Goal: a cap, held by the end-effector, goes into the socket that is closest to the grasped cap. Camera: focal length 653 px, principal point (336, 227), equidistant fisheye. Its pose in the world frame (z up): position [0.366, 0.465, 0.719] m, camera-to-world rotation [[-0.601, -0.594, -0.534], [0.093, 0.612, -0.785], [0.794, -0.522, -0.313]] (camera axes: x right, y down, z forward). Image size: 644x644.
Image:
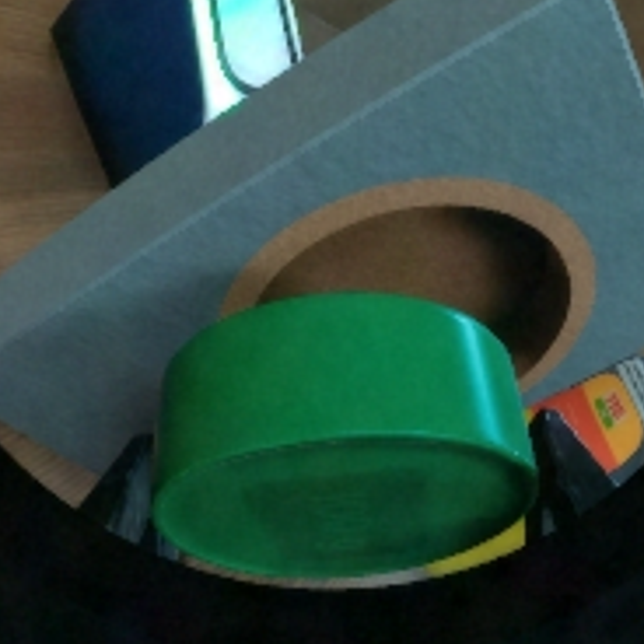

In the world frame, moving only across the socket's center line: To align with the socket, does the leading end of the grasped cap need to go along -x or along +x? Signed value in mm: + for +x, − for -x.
-9.6

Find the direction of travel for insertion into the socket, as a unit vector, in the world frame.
[0.04, -1.00, 0.00]

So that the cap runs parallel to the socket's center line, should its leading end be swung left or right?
Left

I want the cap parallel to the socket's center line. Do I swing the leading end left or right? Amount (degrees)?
4° left

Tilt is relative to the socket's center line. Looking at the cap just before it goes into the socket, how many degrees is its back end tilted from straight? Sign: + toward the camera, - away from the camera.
-3°

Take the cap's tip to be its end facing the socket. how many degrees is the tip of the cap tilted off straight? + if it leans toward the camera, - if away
+3°

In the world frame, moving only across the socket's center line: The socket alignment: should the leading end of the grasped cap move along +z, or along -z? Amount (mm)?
14.8 mm +z

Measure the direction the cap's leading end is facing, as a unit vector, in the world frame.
[0.05, -1.00, 0.08]

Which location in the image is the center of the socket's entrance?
(414, 337)

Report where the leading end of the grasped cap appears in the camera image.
(337, 408)

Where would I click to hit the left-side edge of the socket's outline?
(251, 369)

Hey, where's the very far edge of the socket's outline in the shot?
(424, 423)

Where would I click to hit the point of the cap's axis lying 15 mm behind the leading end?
(342, 479)

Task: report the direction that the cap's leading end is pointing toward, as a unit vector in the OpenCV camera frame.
[-0.06, -0.68, 0.73]

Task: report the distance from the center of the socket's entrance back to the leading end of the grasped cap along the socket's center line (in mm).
14.6

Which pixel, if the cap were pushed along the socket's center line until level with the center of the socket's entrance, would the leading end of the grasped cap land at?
(328, 349)

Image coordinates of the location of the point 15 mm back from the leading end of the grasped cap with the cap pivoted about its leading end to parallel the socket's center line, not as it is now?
(347, 477)
